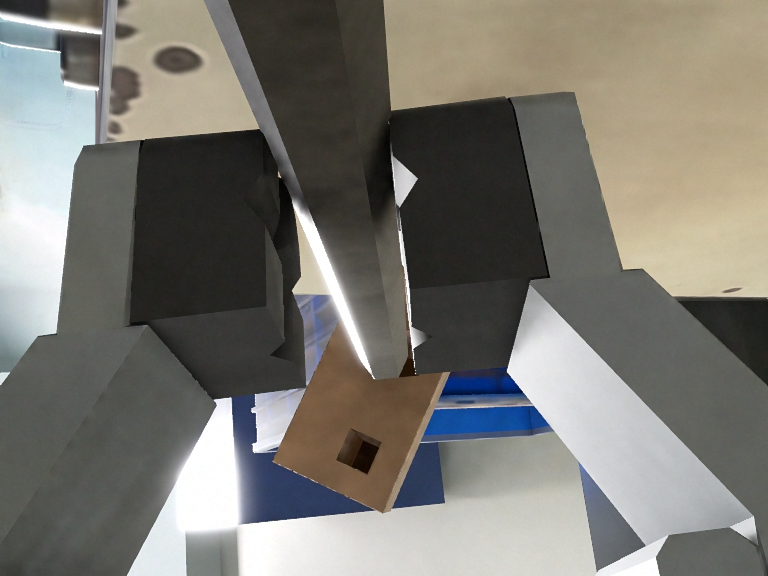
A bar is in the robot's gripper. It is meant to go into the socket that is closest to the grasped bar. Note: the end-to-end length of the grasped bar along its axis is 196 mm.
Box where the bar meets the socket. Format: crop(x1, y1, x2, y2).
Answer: crop(300, 300, 470, 470)
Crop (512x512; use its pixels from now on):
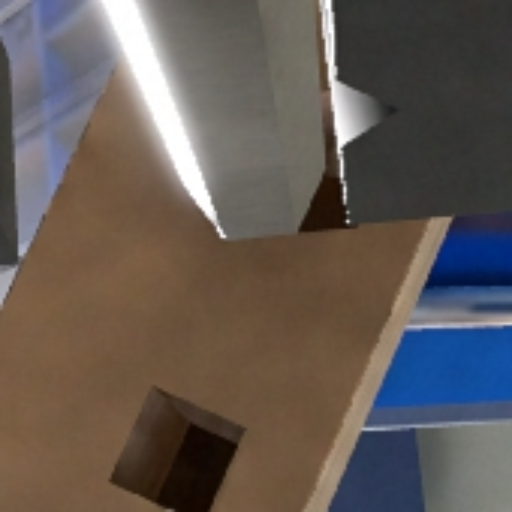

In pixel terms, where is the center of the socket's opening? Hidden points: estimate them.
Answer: (308, 162)

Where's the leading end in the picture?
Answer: (254, 175)

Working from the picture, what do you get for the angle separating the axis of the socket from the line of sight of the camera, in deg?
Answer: 11

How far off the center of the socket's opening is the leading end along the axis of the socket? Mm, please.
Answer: Unclear from nearly end-on: roughly 3 to 22 mm. A side view would settle it.

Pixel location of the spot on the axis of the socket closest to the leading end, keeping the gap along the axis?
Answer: (302, 126)

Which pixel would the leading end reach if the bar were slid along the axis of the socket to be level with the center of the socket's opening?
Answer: (264, 207)

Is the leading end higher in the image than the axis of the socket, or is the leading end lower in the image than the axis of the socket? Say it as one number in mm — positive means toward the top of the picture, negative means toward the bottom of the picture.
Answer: -4

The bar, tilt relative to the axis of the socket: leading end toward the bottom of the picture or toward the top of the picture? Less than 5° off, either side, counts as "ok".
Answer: ok

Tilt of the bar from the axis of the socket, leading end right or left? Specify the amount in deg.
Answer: 1° left
